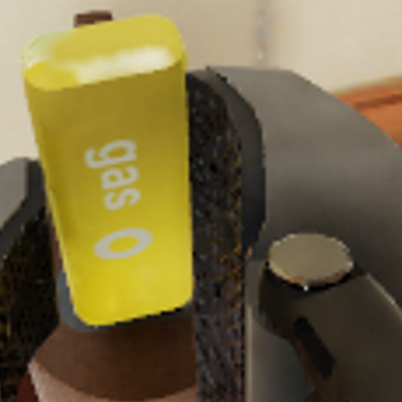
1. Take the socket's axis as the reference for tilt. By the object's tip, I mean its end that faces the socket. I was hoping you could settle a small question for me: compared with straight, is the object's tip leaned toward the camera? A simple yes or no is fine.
Yes
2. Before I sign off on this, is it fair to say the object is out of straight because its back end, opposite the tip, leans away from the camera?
Yes
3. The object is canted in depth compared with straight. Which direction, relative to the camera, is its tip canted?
Toward the camera
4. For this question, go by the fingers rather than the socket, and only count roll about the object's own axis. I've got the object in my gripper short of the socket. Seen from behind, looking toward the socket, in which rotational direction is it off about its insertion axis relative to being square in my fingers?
Counter-clockwise
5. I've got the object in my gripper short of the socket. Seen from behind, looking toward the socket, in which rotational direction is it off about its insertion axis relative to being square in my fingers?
Counter-clockwise
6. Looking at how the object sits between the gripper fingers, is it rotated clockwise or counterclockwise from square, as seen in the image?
Counterclockwise
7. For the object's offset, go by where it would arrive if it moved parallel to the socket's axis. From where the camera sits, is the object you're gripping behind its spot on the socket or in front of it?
In front
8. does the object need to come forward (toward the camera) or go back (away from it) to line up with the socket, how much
back, 2.6 mm
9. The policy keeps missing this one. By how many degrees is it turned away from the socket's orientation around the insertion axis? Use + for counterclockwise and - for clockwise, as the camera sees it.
4°
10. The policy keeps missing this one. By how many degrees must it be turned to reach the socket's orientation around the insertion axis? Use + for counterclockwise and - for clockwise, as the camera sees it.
-4°
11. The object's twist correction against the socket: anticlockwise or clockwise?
The twist correction is clockwise.
